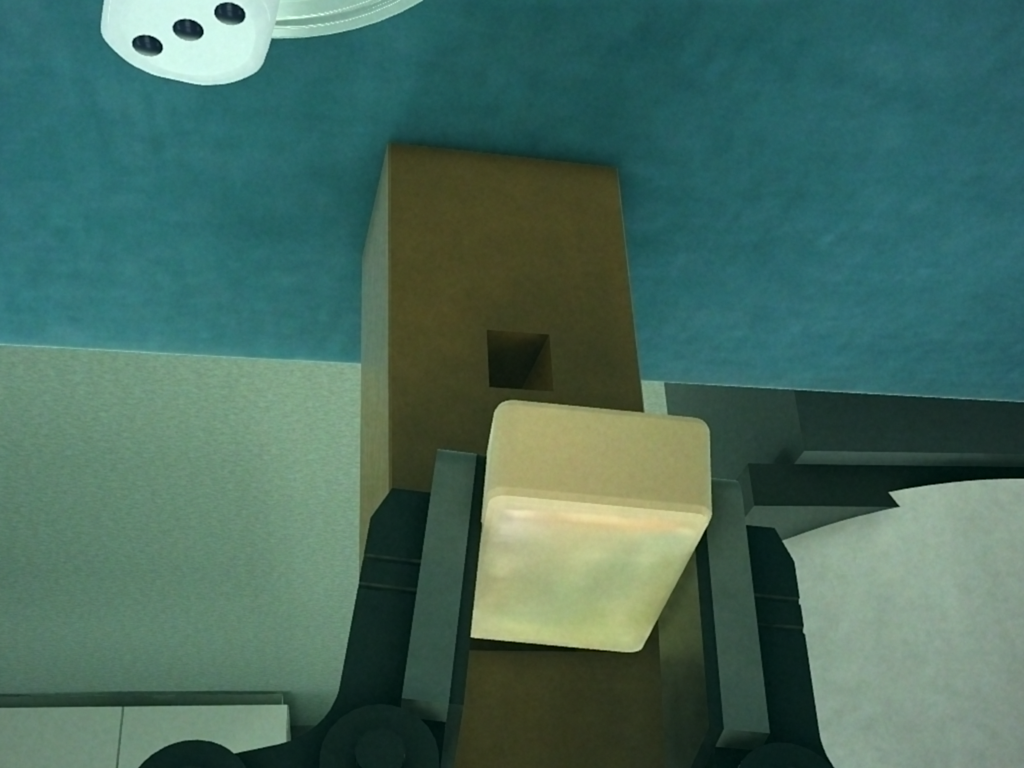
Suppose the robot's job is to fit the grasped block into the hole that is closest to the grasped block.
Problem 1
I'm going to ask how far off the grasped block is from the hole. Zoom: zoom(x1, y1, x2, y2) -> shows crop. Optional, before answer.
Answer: zoom(300, 268, 800, 768)
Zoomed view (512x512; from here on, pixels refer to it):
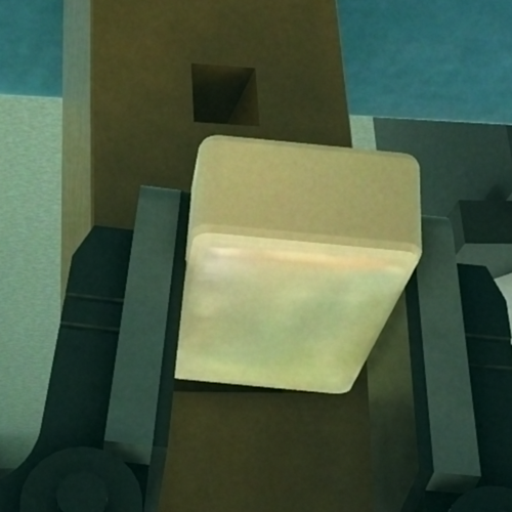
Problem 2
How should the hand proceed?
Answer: Swing the grasped block's rear end 7 deg to the right and 6 deg toward the bottom of the picture, pivoting on its leading end. Turn it 8 deg anticlockwise, as seen from its rear end. Move the grasped block 2.6 mm to the right and 7.2 mm toward the top of the picture. Then push it straight in.
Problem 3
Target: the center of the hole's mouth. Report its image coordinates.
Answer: (239, 341)
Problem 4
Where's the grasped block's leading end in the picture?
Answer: (257, 345)
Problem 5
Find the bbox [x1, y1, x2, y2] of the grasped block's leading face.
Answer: [163, 291, 345, 400]
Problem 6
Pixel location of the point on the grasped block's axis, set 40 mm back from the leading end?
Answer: (302, 201)
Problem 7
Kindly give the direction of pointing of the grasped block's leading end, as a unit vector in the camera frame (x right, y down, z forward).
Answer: [-0.10, 0.57, 0.82]
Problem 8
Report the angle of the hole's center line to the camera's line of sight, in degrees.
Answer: 23 deg
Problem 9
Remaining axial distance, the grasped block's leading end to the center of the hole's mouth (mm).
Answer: 19.8 mm
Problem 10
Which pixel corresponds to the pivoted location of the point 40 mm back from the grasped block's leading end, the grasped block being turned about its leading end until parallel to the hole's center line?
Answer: (346, 236)
